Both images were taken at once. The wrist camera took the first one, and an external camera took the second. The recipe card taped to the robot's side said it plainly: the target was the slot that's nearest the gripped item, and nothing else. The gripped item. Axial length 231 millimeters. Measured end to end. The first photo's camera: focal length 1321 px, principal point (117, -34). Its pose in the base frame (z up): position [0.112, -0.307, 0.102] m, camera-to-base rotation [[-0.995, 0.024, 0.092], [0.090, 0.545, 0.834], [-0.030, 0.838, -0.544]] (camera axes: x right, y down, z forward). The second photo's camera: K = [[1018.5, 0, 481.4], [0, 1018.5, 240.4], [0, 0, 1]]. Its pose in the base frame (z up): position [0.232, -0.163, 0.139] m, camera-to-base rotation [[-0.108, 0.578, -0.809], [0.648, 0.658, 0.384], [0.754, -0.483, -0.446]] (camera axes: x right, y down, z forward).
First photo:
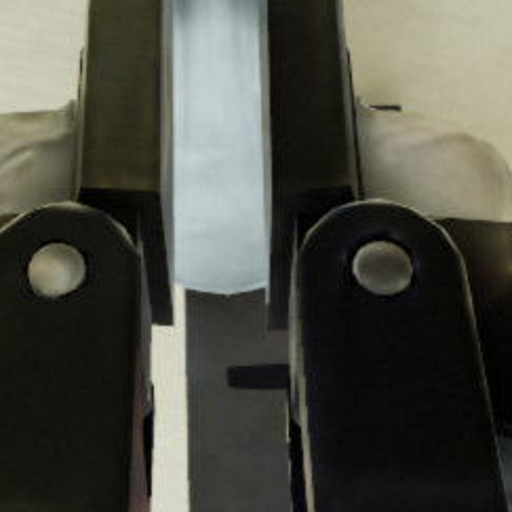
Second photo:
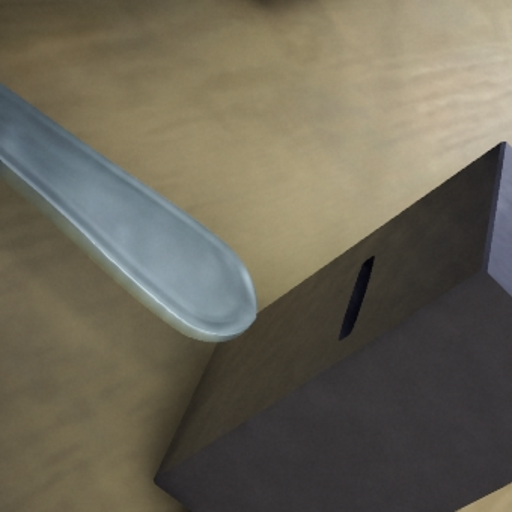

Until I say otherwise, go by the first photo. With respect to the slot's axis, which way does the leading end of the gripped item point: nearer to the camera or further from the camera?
Nearer
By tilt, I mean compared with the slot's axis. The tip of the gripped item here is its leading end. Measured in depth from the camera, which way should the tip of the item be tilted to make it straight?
Away from the camera
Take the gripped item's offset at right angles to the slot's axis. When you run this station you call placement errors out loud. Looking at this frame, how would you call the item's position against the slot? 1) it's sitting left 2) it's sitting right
1
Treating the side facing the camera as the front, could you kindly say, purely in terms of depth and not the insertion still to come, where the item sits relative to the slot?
Behind it
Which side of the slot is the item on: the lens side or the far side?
the far side
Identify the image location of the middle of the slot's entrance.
(296, 376)
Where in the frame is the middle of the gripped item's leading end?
(225, 286)
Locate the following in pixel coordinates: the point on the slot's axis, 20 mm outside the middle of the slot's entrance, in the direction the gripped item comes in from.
(299, 334)
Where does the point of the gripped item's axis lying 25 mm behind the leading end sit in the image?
(223, 210)
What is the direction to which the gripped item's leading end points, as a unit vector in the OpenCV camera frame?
[0.08, 0.60, 0.80]
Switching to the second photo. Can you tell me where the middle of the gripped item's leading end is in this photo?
(251, 322)
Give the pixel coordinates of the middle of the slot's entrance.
(357, 295)
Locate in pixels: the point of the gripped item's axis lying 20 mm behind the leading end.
(147, 241)
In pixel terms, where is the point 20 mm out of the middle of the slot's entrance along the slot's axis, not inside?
(268, 214)
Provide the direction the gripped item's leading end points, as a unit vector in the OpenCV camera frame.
[0.69, 0.63, 0.35]
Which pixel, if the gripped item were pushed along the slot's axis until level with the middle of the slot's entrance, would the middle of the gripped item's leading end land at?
(300, 364)
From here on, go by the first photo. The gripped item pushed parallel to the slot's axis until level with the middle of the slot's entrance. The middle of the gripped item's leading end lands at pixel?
(227, 310)
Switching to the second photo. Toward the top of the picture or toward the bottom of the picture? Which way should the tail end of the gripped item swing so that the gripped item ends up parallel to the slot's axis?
Up
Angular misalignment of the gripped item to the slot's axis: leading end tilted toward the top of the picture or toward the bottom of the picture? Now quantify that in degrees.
3° up
